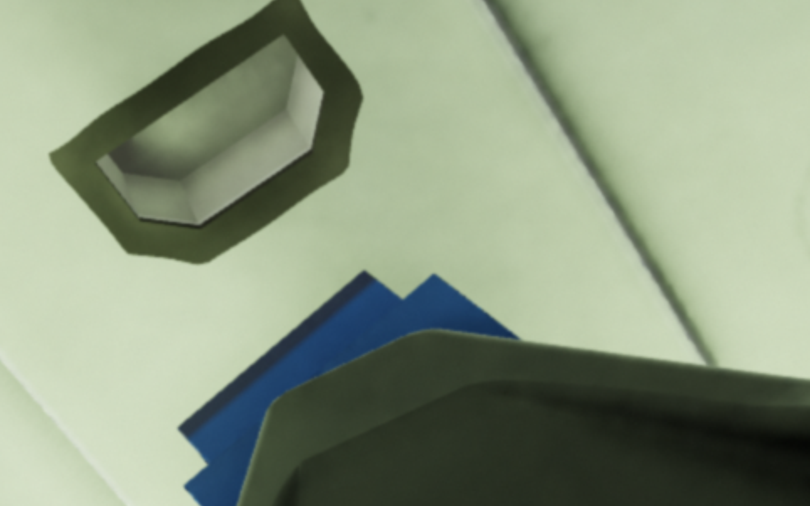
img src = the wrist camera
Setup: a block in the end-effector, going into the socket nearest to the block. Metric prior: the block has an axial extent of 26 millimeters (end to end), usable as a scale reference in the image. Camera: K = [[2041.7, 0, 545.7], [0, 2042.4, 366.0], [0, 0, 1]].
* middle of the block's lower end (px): (303, 387)
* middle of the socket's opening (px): (223, 145)
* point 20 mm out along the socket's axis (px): (269, 235)
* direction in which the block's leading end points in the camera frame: [-0.46, -0.34, 0.82]
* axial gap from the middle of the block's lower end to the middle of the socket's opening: 31.8 mm
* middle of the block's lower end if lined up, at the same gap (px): (301, 299)
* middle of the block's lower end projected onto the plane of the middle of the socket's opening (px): (226, 221)
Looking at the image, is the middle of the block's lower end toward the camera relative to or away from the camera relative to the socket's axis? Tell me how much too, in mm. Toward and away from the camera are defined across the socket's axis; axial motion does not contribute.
away, 6.2 mm
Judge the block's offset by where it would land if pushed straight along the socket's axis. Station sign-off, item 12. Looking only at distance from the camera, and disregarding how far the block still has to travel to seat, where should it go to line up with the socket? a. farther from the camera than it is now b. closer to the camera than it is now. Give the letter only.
b
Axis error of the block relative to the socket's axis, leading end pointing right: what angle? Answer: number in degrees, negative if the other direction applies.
-11
